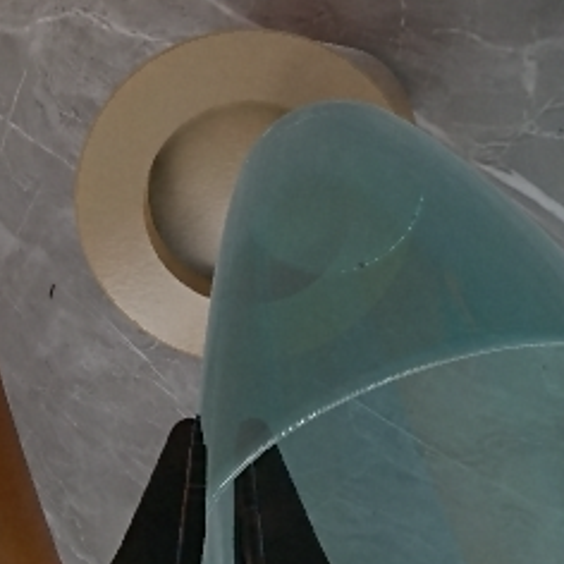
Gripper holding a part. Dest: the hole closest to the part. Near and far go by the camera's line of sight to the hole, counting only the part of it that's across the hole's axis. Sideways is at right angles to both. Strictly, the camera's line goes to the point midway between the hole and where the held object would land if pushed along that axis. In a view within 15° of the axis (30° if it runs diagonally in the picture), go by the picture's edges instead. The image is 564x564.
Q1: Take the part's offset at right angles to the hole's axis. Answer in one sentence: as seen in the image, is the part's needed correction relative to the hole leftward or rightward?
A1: Its needed correction is leftward.
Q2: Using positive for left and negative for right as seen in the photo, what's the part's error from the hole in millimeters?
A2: -24.5 mm
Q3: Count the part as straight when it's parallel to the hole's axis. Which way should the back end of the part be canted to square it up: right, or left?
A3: It should be canted right.
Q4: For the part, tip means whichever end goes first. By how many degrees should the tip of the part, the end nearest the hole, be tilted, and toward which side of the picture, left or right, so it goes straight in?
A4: 6° to the left
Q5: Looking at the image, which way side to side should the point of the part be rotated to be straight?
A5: Left
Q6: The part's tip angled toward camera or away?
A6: toward
